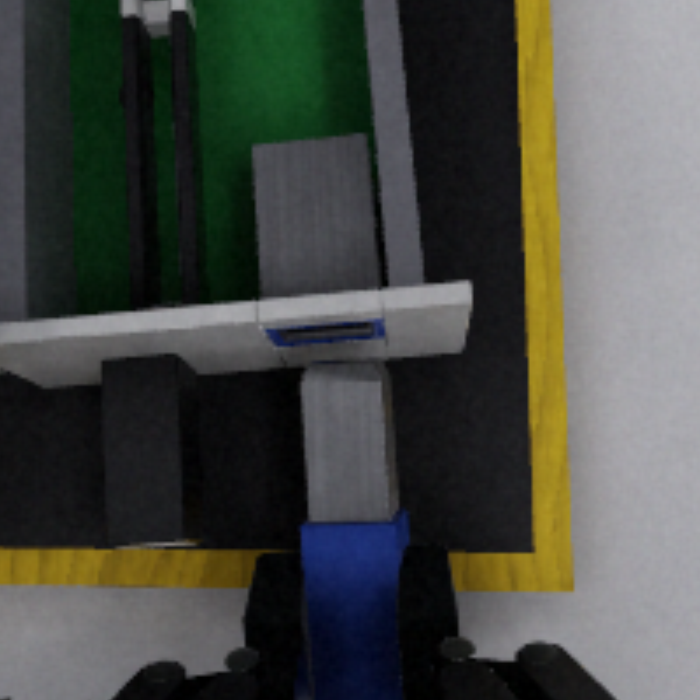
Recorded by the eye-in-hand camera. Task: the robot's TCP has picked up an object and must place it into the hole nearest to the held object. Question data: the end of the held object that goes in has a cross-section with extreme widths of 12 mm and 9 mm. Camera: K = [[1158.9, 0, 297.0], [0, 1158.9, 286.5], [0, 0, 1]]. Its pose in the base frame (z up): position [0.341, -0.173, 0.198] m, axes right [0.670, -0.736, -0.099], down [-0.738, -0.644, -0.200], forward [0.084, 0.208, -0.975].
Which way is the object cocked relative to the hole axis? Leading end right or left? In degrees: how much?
Right, 1°
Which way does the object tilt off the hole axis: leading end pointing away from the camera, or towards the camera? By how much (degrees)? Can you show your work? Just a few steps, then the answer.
If it were straight, the object would be seen about 80° from end-on
It's seen about 93° from end-on
Its back end leans 93 - 80 = 13° away from the camera, so its leading end points towards the camera
Final answer: Towards, 13°
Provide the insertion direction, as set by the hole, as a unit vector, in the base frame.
[0.69, 0.72, -0.04]
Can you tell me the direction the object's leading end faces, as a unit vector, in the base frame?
[0.69, 0.70, 0.19]
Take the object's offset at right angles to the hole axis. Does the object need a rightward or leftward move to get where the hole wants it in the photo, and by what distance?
Leftward, 2.3 mm
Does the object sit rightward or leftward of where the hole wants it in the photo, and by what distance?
Rightward, 2.3 mm
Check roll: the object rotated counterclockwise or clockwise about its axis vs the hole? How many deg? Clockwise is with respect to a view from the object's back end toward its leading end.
Counterclockwise, 8°
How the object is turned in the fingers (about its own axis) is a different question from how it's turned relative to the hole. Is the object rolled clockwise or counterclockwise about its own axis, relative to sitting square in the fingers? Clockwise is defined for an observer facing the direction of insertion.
Counterclockwise
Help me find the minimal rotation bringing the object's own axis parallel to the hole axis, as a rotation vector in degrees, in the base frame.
[-9, 9, 1]
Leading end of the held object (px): (344, 360)
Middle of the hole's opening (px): (326, 334)
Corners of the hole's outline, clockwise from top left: (276, 331), (370, 322), (373, 336), (284, 344)
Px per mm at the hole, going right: 6.8
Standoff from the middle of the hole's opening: 3.7 mm
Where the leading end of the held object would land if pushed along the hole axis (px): (342, 336)
